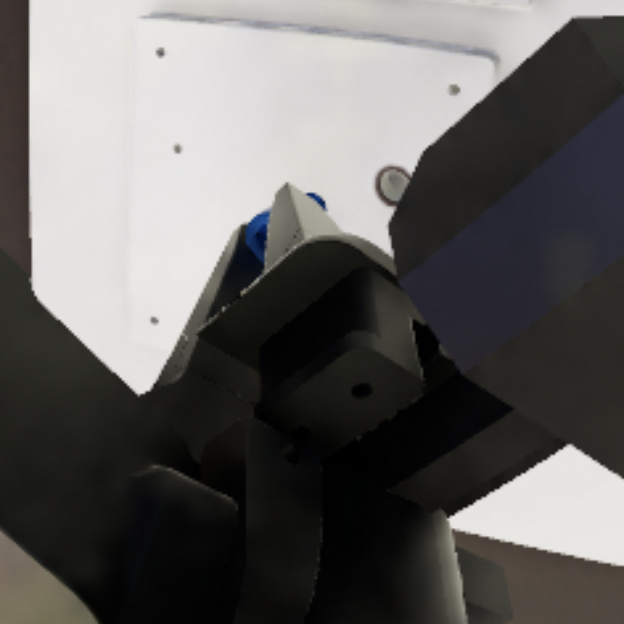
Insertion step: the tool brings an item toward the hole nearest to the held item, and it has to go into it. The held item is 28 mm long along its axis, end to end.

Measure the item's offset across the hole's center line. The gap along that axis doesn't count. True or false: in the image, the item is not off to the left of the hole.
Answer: False
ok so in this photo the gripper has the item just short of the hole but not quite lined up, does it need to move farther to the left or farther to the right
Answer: farther to the right
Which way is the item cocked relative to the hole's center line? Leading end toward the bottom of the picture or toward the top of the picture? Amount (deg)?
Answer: Unclear from this view: probably between 21.0° up and 39.0° down. I'd look again from closer, or from another side.
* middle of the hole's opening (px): (394, 186)
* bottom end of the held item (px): (312, 206)
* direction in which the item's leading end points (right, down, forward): [0.42, -0.22, 0.88]
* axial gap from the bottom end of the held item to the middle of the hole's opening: 30 mm
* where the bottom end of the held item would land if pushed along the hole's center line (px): (347, 177)
